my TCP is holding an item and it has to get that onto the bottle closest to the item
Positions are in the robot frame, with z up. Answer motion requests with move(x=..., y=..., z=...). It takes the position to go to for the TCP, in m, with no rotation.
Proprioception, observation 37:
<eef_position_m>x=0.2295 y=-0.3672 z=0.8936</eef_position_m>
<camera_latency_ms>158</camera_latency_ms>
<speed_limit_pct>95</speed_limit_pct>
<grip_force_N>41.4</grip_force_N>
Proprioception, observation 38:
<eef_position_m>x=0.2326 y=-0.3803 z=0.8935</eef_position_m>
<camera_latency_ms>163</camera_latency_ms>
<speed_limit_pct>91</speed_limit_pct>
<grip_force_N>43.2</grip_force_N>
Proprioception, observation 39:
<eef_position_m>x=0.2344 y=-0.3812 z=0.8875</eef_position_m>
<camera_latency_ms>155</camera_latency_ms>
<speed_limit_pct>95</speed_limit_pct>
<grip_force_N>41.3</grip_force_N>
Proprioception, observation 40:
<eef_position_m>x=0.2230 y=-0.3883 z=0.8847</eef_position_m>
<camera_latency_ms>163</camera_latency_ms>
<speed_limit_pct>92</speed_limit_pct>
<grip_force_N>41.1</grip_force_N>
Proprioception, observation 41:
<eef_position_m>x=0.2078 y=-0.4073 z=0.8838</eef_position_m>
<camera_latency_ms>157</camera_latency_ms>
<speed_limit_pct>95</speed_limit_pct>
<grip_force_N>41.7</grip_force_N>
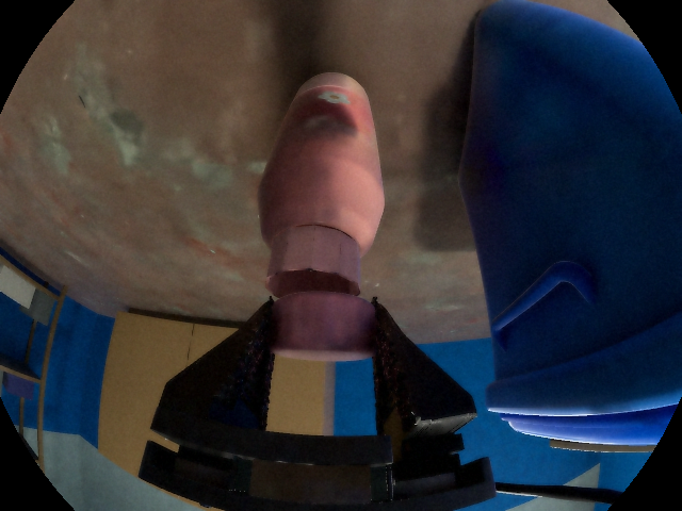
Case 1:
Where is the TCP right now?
x=0.2078 y=-0.4073 z=0.8838
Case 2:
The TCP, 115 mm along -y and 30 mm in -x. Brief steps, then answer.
Now at x=0.2078 y=-0.4073 z=0.8838
Move by x=-0.0300 y=-0.1150 z=0.0000
x: 0.2078 - 0.0300 = 0.1778
y: -0.4073 - 0.1150 = -0.5223
z: 0.8838 + 0.0000 = 0.8838
Final answer: move(x=0.1778, y=-0.5223, z=0.8838)
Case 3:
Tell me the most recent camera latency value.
157 ms
